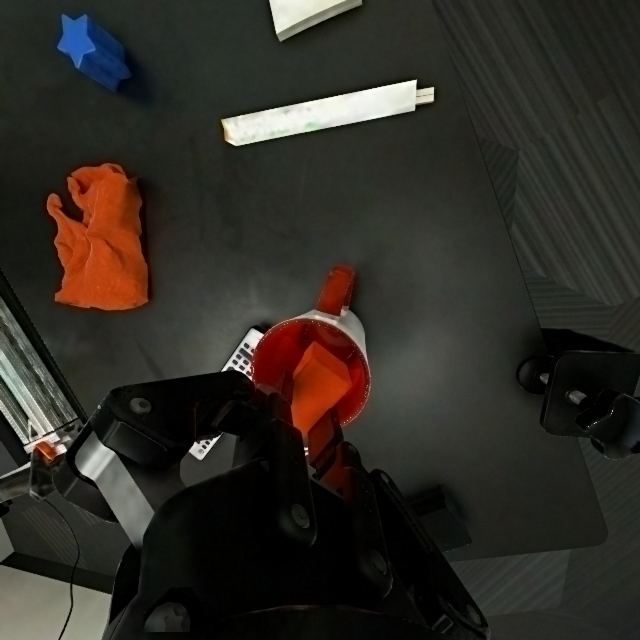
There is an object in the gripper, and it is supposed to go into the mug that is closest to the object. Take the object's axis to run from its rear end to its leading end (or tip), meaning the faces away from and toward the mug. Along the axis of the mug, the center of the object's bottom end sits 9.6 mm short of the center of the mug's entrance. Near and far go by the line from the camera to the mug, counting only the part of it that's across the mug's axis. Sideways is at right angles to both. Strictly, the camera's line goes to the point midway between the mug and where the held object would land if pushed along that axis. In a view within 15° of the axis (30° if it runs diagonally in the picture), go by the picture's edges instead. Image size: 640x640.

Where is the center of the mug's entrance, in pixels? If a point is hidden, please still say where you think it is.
(307, 378)

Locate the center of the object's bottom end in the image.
(303, 384)

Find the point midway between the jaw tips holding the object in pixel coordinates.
(300, 401)

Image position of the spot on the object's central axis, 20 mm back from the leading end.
(301, 399)

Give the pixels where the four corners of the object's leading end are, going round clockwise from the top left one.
(314, 339), (347, 365), (293, 425), (260, 402)

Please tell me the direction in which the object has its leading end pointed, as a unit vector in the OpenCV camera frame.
[-0.01, -0.24, 0.97]

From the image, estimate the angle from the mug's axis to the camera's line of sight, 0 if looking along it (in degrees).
29 degrees

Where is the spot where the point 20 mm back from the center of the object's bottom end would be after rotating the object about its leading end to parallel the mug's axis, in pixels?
(295, 398)

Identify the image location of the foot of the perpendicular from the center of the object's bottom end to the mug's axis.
(304, 384)

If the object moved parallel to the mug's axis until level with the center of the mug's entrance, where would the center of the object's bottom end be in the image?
(306, 378)

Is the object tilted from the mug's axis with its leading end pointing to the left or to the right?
left

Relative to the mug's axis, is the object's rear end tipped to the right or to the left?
right

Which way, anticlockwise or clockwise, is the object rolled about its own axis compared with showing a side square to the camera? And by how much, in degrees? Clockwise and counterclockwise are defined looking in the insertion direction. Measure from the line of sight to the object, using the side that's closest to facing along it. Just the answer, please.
clockwise, 32 degrees

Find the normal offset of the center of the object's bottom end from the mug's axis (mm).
0.5 mm
